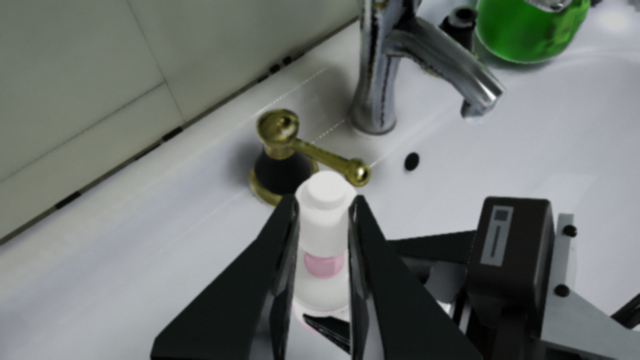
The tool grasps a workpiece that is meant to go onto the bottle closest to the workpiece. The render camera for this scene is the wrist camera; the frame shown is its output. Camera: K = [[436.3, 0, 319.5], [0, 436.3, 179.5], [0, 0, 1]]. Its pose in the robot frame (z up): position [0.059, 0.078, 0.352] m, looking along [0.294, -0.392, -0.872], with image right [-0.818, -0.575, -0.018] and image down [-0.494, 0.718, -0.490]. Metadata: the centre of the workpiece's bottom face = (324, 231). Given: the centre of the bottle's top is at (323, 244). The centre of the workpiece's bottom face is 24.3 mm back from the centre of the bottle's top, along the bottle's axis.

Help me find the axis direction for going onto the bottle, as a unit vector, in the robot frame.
[0.00, 0.00, -1.00]
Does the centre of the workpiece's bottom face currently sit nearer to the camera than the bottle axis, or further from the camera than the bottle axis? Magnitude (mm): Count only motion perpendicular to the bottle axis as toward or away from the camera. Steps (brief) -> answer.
Leading end at (324, 231), bottle at (323, 244)
Gap along the axis ≈ 24.3 mm
Pushed straight on, it lands at (325, 252)
Its miss has a component of 8.0 px nearer to the camera
Scale that way ≈ 2.11 px/mm
Offset = 8.0 / 2.11 = 3.8 mm
Final answer: Nearer, 3.8 mm
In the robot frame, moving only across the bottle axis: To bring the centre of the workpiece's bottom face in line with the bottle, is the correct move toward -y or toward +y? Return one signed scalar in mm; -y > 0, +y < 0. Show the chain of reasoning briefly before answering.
Move to the right ≈ -0.6 mm, along [-0.81, -0.59, 0.00]
Move further from the camera ≈ 3.8 mm, along [0.59, -0.81, 0.00]
y: -0.6 × -0.59 + 3.8 × -0.81 = -2.7 mm
Final answer: 2.7
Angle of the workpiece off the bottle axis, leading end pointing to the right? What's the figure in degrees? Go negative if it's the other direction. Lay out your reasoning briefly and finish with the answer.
Leading end at (324, 231)
20 mm back along its center line: (326, 201)
If it were straight, that would be at (324, 210)
The difference has a component of 1.9 px to the right
At about 2.76 px/mm, that's 1.9 / 2.76 = 0.7 mm
Its tail end leans asin(0.7 / 20) = 2° that way, so its leading end points to the left
Final answer: -2
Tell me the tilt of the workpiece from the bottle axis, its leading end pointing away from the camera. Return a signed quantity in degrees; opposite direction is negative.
-11
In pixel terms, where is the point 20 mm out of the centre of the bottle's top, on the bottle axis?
(323, 227)
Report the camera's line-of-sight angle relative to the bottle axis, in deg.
21 degrees
